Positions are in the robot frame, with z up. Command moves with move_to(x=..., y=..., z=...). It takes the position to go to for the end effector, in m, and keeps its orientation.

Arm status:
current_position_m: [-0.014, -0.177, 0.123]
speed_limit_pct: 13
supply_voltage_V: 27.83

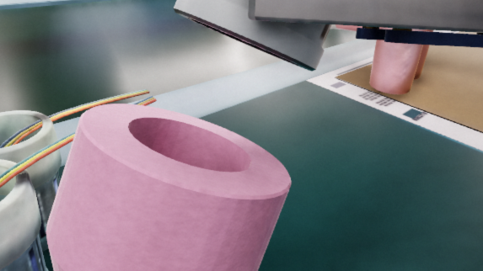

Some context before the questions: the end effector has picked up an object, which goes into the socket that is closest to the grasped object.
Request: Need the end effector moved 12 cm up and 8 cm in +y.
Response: move_to(x=-0.014, y=-0.097, z=0.243)
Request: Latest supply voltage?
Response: 27.83 V
